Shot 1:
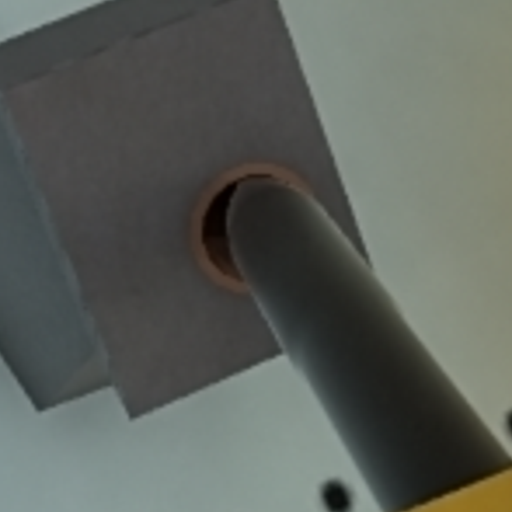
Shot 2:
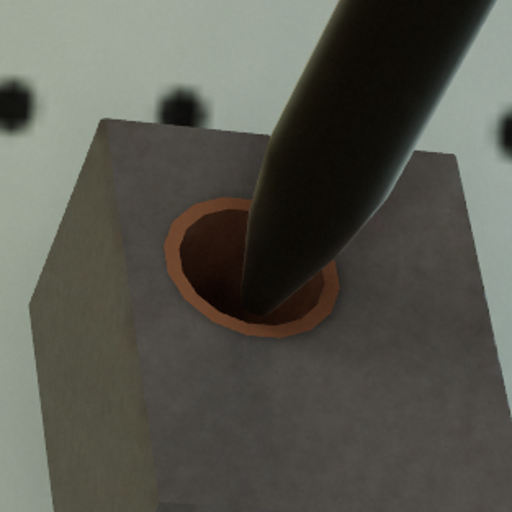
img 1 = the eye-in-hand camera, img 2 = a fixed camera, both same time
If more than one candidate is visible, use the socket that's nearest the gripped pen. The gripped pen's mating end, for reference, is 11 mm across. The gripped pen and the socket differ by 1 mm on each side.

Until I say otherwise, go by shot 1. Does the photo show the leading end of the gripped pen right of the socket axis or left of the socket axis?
Left
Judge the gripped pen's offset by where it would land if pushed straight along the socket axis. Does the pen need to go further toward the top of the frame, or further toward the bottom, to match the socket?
Further toward the bottom
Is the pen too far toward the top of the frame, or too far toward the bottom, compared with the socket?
Too far toward the top
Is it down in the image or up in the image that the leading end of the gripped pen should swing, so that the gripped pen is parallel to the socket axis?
Down
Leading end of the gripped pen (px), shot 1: (248, 191)
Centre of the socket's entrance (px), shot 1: (256, 228)
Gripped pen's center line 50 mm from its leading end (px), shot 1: (353, 342)
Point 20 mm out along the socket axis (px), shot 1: (300, 274)
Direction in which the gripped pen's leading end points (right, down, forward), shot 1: [-0.21, -0.25, 0.95]
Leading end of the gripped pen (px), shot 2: (257, 301)
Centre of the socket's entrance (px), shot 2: (252, 266)
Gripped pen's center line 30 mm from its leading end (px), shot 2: (381, 63)
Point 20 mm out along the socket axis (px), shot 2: (319, 115)
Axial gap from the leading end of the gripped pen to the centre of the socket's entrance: 1.2 mm
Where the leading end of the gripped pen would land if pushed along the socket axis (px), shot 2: (253, 310)
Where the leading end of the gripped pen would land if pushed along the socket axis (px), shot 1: (246, 188)
